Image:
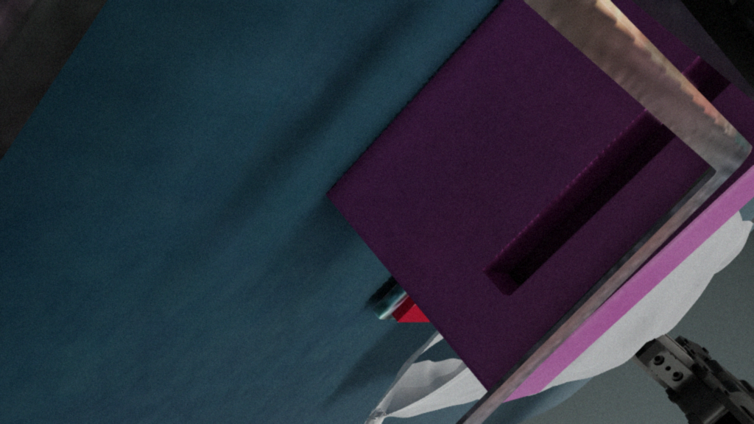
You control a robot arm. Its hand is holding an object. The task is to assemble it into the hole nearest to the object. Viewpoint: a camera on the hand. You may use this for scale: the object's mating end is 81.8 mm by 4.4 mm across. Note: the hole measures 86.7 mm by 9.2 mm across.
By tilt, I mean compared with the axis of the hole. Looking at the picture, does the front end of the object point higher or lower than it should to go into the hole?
lower
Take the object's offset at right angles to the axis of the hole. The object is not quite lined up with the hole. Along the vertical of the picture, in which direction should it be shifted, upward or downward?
Upward
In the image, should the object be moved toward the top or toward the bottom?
Top
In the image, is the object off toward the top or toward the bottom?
Bottom
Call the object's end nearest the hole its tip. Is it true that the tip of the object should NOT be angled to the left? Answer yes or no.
no
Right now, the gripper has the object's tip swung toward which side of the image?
Right
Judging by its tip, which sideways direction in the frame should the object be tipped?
Left
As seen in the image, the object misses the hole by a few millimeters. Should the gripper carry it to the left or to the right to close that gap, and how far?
To the right, 3.9 mm
